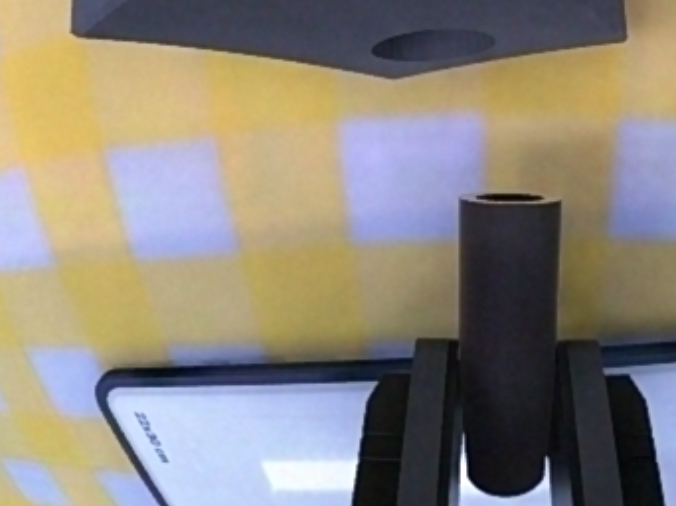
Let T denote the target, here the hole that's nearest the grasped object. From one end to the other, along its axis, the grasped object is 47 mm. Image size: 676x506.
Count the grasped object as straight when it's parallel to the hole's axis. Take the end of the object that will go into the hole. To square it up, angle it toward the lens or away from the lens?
Away from the lens
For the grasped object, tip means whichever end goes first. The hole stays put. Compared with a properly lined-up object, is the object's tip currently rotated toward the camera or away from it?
The tip is rotated 3.8° toward the camera.
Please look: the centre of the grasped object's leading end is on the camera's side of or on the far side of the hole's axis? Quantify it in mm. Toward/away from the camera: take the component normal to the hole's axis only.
8.9 mm to the far side
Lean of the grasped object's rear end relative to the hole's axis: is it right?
no
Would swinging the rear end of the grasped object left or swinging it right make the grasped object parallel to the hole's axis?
right
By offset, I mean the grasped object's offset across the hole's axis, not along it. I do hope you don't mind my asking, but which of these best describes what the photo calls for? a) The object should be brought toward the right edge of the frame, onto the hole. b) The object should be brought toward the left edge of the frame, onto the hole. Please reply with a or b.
b
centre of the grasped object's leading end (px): (509, 194)
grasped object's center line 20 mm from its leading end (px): (508, 325)
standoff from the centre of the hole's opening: 20.8 mm
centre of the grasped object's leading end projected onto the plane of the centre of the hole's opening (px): (499, 56)
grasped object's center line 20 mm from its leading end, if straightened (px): (518, 327)
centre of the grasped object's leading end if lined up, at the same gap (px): (443, 200)
